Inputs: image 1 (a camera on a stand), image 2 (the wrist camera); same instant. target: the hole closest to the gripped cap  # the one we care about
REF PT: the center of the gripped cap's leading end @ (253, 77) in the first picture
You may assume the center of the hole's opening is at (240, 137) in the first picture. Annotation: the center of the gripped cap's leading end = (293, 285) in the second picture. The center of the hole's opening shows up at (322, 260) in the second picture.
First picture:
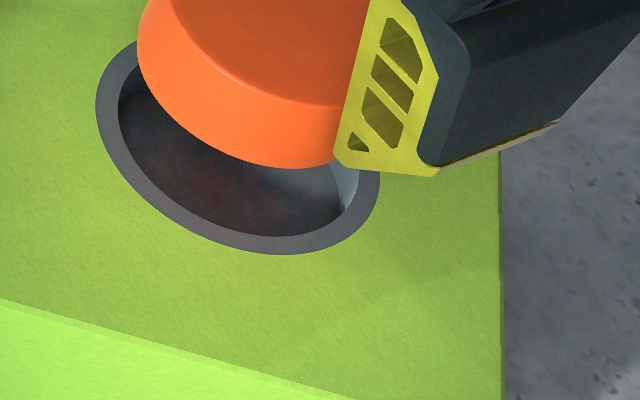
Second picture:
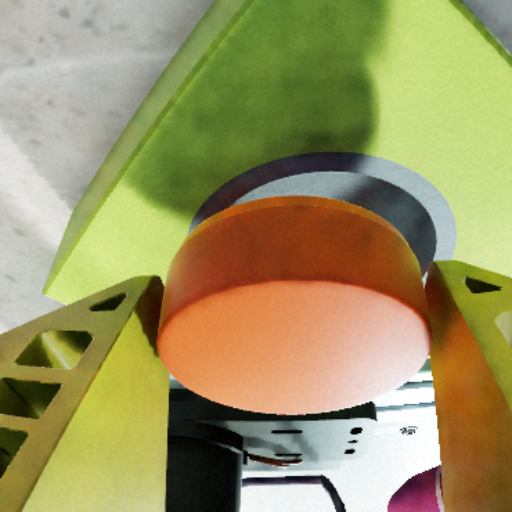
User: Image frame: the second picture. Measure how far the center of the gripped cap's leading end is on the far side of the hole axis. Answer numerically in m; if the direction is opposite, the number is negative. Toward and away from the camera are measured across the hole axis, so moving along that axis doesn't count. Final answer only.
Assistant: -0.0044
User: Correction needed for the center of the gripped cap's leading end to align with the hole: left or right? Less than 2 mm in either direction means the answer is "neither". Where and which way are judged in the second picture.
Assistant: Right
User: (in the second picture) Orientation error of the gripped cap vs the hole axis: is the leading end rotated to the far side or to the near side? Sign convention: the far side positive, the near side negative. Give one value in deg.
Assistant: +1
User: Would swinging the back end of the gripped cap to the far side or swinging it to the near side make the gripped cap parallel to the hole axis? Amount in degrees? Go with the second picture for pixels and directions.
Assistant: Far side, 1 degree
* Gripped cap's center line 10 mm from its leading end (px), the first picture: (271, 42)
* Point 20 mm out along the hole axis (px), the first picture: (274, 70)
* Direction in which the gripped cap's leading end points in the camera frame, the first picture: [-0.37, 0.65, 0.66]
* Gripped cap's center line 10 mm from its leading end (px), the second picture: (294, 326)
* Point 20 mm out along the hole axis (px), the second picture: (328, 337)
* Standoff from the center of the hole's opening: 0.0097 m
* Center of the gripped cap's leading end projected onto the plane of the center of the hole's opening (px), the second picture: (292, 249)
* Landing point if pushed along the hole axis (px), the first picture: (237, 109)
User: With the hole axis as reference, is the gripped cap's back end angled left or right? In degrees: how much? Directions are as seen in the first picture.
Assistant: 0 degrees
